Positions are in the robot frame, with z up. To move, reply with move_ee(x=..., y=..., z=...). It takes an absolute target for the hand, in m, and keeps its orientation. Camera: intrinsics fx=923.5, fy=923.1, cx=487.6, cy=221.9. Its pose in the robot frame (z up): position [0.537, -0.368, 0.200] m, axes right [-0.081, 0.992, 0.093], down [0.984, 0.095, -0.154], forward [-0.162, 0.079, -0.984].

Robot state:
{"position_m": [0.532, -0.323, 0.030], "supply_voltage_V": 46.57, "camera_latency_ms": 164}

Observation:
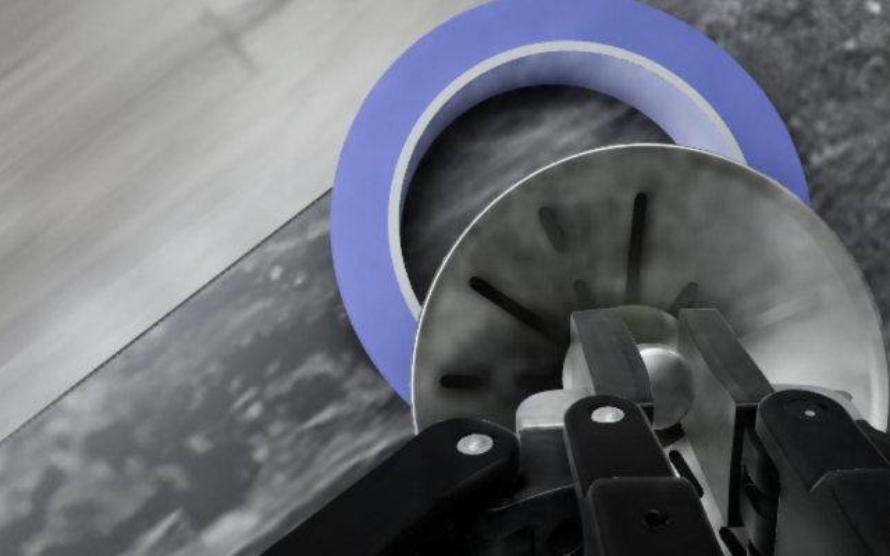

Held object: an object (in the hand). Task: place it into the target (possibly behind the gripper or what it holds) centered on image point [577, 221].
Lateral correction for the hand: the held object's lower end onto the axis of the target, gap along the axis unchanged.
move_ee(x=0.500, y=-0.333, z=0.030)
